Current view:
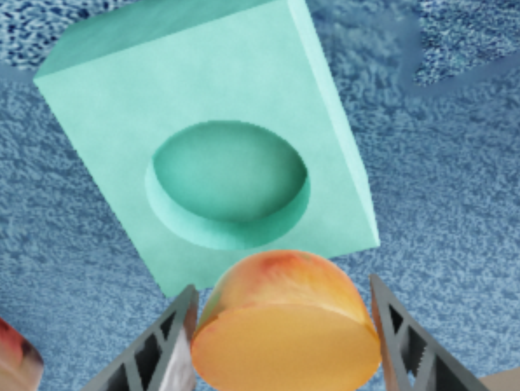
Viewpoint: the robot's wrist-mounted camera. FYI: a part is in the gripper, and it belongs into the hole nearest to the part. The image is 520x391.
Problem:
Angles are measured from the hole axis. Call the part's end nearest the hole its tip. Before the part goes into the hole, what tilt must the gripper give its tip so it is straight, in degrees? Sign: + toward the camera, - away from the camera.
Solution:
-7.3°

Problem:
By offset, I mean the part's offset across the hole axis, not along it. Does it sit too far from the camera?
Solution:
Yes.

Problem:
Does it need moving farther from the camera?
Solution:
No.

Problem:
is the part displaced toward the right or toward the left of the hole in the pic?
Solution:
toward the right

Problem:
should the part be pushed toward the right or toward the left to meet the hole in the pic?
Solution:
toward the left
